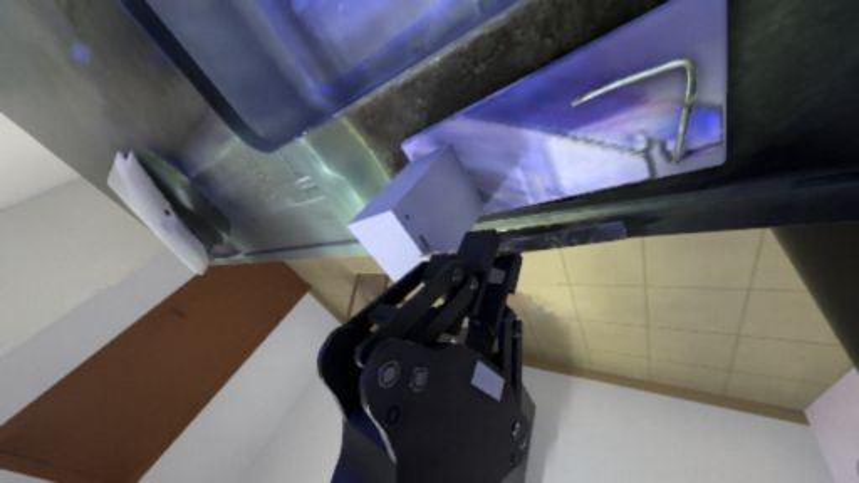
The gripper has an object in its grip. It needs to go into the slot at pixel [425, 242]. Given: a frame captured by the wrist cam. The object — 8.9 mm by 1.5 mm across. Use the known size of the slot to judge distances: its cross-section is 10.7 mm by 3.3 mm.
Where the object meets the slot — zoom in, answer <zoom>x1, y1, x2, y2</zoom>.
<zoom>340, 210, 510, 380</zoom>
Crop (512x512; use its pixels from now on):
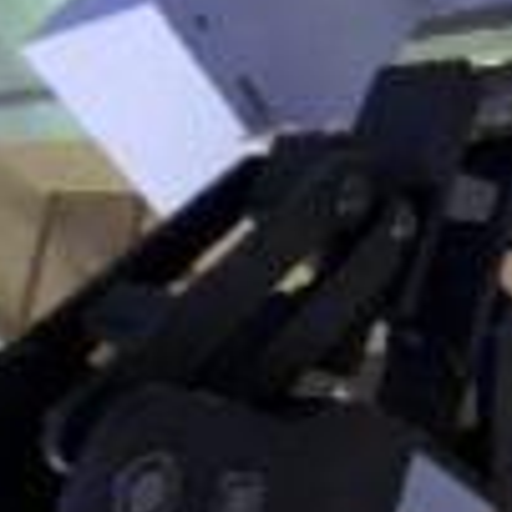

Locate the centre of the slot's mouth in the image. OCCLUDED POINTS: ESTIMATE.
[255, 98]

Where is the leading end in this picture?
[252, 150]

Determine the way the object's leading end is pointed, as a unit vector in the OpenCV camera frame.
[-0.74, 0.15, 0.65]

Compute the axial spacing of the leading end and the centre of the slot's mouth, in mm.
1.1 mm

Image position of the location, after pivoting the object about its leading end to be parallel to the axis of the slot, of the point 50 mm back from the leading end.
[503, 118]

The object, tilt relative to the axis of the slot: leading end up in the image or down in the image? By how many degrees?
down, 1°

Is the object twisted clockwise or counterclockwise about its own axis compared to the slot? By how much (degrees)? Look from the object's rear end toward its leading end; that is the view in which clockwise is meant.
Hard to tell from this view: probably between 0° and 39° counterclockwise. I'd look again from closer, or from another side.

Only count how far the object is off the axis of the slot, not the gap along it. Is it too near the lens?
Yes

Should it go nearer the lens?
No

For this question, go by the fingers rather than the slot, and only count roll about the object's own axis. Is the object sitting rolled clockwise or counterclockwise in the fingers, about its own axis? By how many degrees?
Can't tell exactly from this view: somewhere between 14° clockwise and 25° counterclockwise. A closer look or another angle would help.
